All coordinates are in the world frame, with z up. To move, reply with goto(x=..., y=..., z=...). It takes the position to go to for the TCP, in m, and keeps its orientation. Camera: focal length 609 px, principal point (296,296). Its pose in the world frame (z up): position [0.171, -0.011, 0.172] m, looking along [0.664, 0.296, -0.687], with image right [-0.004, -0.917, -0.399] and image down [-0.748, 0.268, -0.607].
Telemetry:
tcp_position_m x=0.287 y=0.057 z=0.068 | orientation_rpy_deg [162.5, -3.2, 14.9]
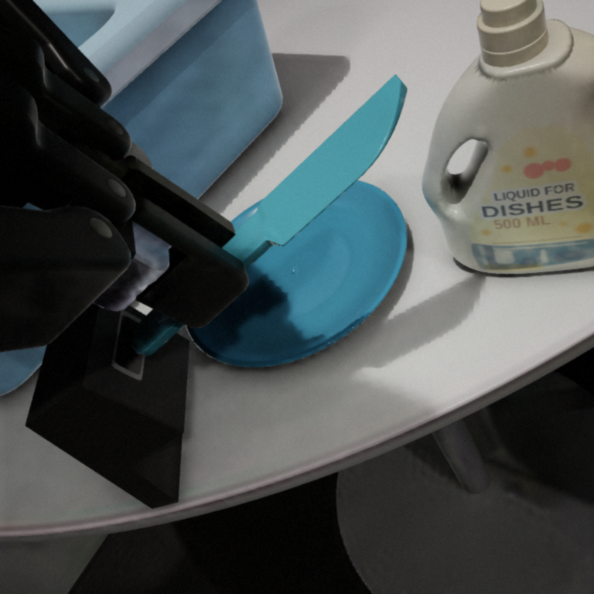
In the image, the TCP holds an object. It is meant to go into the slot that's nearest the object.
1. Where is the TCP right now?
x=0.287 y=0.057 z=0.068
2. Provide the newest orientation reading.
[162.5, -3.2, 14.9]
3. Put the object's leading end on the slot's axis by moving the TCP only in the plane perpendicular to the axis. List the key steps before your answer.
Now at x=0.287 y=0.057 z=0.068
Move by x=0.001 y=0.000 z=0.001
x: 0.287 + 0.001 = 0.288
y: 0.057 + 0.000 = 0.057
z: 0.068 + 0.001 = 0.069
Answer: goto(x=0.288, y=0.057, z=0.069)
